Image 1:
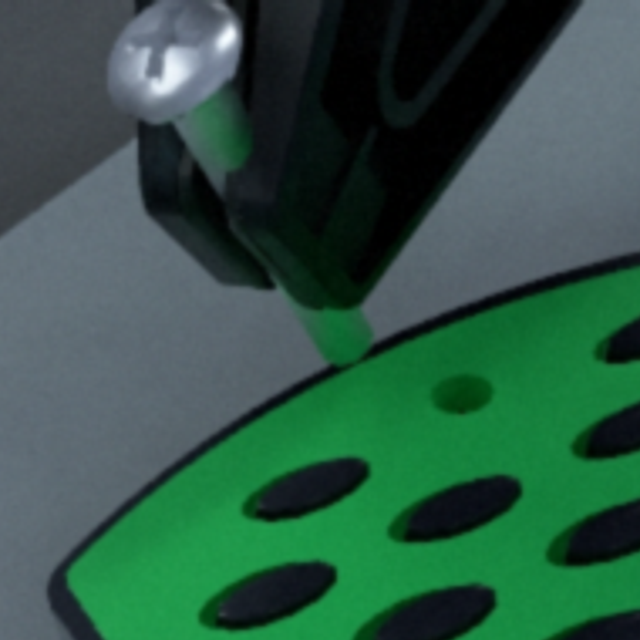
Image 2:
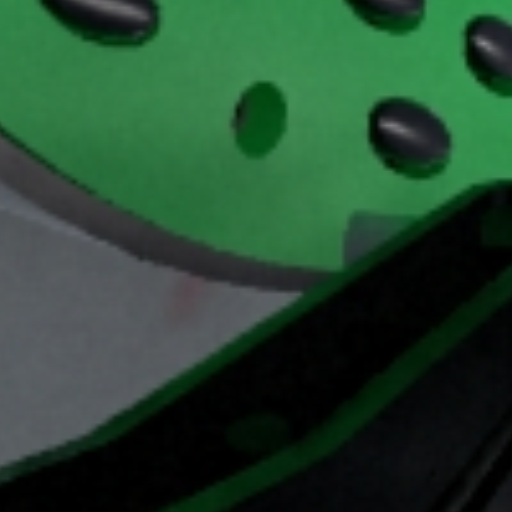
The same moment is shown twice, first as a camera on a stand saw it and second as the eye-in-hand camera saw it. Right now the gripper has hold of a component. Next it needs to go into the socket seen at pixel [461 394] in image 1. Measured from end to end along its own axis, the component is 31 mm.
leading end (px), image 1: [346, 341]
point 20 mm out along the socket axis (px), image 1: [448, 127]
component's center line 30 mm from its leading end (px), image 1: [170, 51]
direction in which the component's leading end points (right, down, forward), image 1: [0.43, 0.33, 0.84]
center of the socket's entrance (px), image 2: [260, 119]
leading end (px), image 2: [352, 244]
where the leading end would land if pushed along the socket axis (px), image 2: [298, 229]
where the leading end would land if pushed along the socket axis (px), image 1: [351, 390]
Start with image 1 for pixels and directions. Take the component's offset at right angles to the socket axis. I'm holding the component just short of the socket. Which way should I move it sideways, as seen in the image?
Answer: Right.
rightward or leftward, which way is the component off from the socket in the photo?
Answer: leftward
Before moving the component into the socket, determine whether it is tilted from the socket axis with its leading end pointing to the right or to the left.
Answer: right
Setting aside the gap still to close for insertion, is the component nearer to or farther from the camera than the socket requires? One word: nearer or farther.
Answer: farther
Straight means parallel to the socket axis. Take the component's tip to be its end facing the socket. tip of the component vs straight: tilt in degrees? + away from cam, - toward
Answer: +20°
